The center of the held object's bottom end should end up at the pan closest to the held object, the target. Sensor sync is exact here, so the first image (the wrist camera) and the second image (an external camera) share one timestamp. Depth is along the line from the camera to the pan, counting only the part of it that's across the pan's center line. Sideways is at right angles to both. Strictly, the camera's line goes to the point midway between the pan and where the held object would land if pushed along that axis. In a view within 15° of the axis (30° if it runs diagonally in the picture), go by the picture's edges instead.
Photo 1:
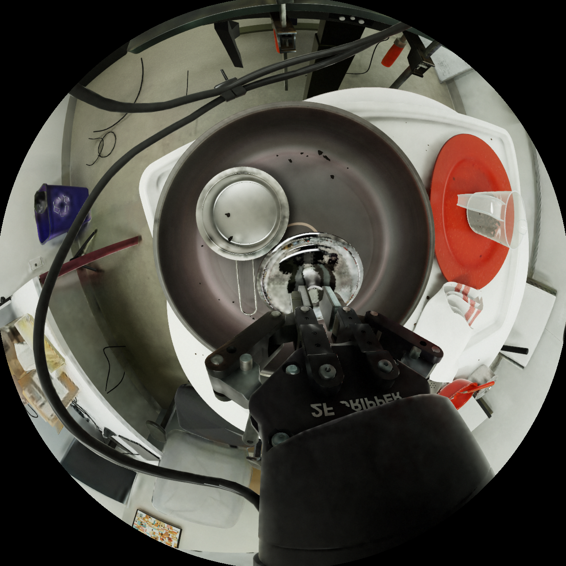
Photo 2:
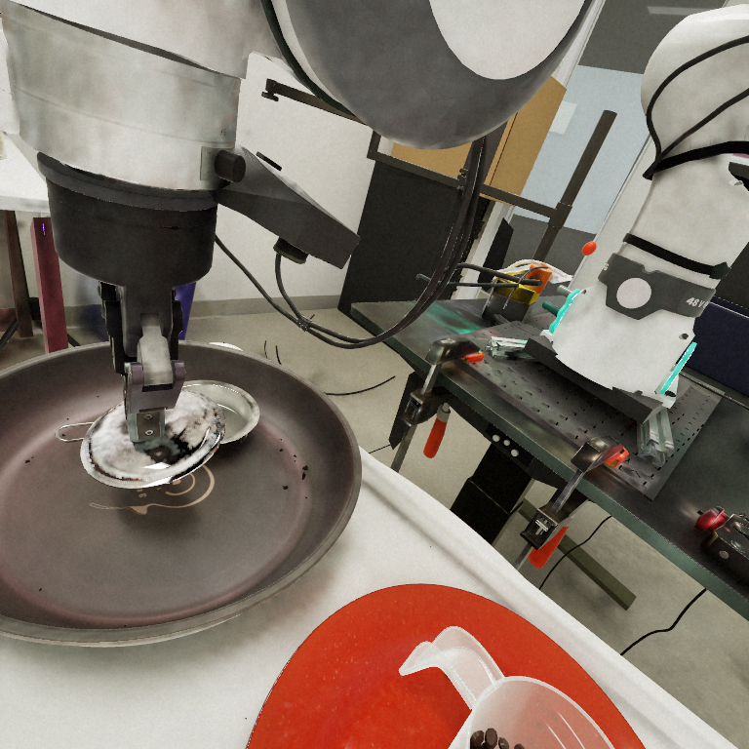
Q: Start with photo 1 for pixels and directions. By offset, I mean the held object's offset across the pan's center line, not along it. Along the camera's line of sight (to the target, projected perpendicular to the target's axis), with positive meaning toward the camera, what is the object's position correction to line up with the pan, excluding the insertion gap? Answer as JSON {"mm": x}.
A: {"mm": 19.0}
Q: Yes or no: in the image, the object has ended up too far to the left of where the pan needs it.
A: No
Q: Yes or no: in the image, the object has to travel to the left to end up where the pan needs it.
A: Yes
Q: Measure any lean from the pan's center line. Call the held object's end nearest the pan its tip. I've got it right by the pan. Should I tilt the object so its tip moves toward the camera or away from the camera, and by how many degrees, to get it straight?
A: Tip away from the camera, 14°
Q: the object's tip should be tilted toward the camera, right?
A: no
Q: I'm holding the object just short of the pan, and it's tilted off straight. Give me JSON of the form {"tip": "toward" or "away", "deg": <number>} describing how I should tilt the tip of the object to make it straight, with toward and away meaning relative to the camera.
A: {"tip": "away", "deg": 14}
